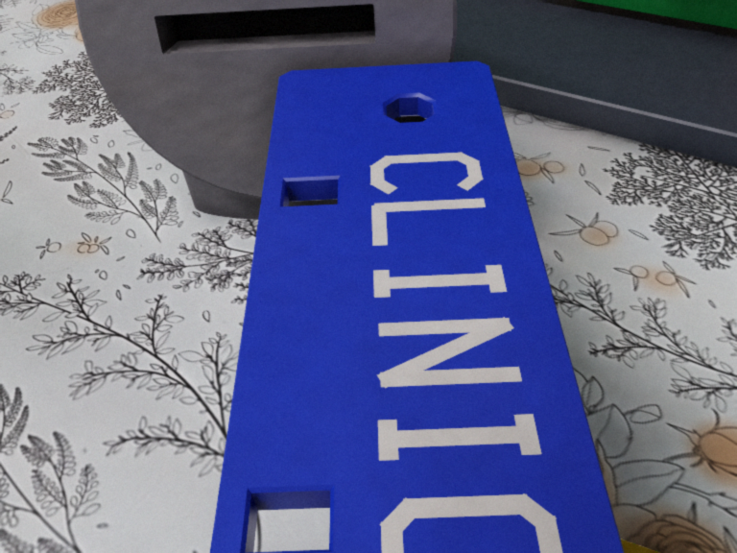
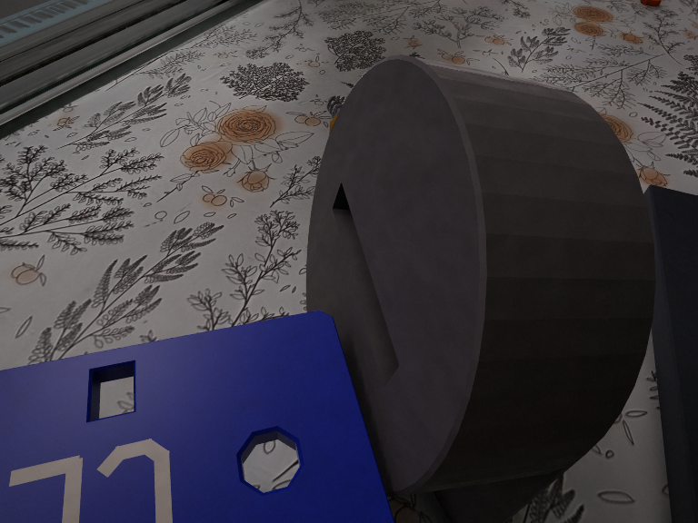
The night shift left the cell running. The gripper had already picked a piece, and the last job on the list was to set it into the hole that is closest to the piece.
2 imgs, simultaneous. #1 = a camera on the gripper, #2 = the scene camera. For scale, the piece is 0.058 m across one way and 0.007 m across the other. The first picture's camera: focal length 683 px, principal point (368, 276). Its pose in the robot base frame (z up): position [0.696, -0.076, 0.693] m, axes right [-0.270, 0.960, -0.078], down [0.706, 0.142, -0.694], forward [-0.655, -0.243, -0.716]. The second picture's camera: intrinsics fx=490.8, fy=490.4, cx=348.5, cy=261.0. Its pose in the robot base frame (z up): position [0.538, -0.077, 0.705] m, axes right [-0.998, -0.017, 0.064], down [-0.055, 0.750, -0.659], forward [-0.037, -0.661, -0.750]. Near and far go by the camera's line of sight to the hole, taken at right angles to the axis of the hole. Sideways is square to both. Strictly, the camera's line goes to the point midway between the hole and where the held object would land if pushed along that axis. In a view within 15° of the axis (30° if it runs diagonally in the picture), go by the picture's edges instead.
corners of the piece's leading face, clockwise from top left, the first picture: (285, 70), (482, 60), (481, 82), (288, 92)
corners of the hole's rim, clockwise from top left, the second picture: (341, 181), (399, 365), (383, 389), (332, 208)
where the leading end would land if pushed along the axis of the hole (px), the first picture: (384, 72)
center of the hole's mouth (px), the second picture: (359, 272)
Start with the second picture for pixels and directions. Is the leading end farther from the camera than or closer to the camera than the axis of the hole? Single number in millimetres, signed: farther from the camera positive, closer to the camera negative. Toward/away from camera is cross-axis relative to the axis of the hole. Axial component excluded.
-6
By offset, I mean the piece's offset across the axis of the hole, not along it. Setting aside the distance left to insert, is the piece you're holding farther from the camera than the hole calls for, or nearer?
Nearer
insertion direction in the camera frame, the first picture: [0.06, -0.55, 0.83]
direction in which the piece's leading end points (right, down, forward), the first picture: [-0.02, -0.72, 0.70]
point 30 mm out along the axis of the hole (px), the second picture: (243, 270)
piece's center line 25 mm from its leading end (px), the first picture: (387, 126)
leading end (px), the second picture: (359, 415)
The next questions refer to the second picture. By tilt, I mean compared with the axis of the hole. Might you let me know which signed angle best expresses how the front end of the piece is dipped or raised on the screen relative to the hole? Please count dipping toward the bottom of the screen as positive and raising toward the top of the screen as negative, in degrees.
-10°
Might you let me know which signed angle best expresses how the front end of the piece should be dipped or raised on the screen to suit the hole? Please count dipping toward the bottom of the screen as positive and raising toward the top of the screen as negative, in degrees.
+10°
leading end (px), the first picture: (384, 76)
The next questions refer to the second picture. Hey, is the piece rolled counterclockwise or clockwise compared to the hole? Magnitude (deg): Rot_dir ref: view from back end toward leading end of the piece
1° clockwise
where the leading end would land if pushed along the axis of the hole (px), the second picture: (374, 414)
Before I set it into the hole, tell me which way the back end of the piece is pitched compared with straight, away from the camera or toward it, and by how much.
Away from the camera by 9°
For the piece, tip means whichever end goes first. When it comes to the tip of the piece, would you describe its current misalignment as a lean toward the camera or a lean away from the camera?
Toward
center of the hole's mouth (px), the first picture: (265, 29)
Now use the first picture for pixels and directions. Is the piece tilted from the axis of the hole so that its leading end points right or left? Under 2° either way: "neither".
left
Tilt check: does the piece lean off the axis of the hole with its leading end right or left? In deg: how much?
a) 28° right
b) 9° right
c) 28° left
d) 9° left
d
